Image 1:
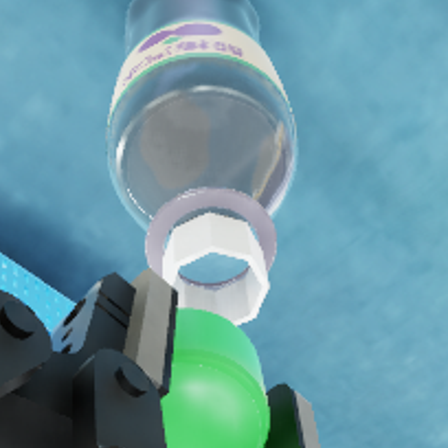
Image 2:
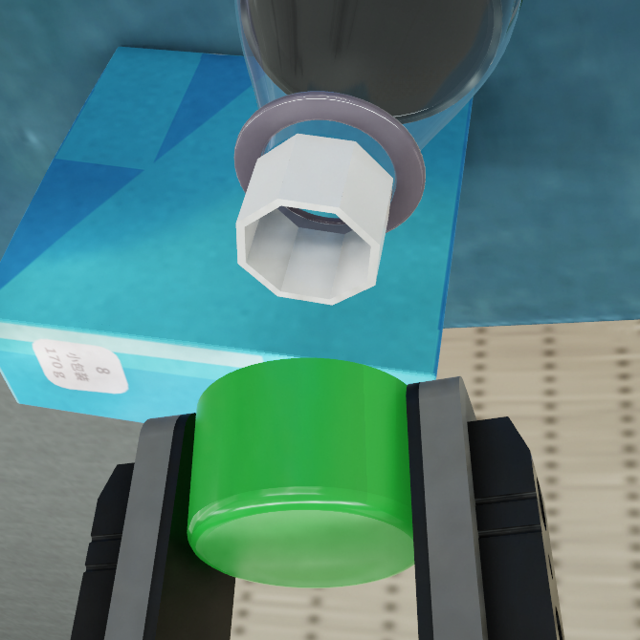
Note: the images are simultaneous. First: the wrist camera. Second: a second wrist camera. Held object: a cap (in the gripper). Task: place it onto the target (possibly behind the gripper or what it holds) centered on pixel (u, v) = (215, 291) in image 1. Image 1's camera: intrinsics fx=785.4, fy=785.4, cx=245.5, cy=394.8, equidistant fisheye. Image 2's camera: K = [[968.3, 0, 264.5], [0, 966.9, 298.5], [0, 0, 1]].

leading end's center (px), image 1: x=184, y=377
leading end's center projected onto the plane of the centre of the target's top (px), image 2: x=349, y=236
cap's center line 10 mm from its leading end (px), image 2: x=308, y=484
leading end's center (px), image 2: x=308, y=416
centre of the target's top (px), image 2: x=306, y=254
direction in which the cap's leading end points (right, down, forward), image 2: [0.03, -0.82, 0.57]
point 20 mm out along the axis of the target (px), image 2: x=281, y=349

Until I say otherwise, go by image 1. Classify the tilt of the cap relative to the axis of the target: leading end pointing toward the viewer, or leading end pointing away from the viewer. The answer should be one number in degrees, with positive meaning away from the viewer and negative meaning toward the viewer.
12

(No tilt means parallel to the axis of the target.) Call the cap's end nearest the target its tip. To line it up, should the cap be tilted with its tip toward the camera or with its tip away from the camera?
Tilt it 12° with its tip toward the camera.

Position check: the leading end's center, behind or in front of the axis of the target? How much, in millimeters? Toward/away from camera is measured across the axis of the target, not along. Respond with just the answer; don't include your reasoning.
3.9 mm in front

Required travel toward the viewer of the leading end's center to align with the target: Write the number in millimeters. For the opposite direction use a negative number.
-3.9
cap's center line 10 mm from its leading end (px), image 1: x=185, y=403

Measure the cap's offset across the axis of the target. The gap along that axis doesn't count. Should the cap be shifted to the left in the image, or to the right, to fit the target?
It should be shifted to the right.

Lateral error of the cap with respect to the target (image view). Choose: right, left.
Left
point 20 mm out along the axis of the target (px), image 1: x=220, y=344
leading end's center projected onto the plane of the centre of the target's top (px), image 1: x=180, y=280

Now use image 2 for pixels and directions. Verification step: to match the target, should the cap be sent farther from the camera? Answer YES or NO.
YES

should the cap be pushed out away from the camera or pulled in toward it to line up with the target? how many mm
pushed out away from the camera, 6.6 mm

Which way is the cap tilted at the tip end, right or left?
Left

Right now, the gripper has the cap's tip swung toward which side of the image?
Left
